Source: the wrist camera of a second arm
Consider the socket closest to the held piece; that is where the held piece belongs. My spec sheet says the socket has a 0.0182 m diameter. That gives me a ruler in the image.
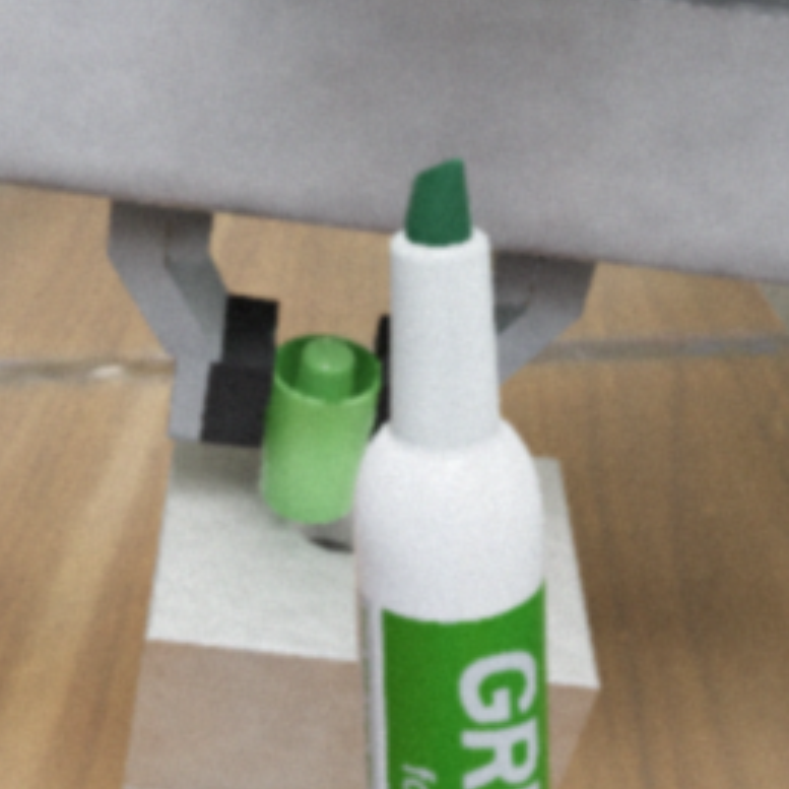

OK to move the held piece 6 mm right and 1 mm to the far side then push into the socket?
No. Swing the held piece's tail end 3.3 deg right, pivoting on its leading end. Then make that move, and slide it straight in.
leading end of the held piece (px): (309, 489)
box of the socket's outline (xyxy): [284, 469, 397, 553]
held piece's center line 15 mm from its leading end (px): (319, 415)
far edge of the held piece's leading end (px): (317, 457)
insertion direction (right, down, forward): [-0.18, 0.83, 0.53]
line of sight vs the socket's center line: 45.7 deg
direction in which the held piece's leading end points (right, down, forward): [-0.13, 0.85, 0.50]
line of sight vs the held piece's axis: 47.8 deg
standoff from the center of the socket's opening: 4 mm
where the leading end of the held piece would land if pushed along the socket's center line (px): (305, 506)
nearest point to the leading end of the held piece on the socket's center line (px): (345, 492)
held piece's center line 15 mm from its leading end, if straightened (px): (325, 418)
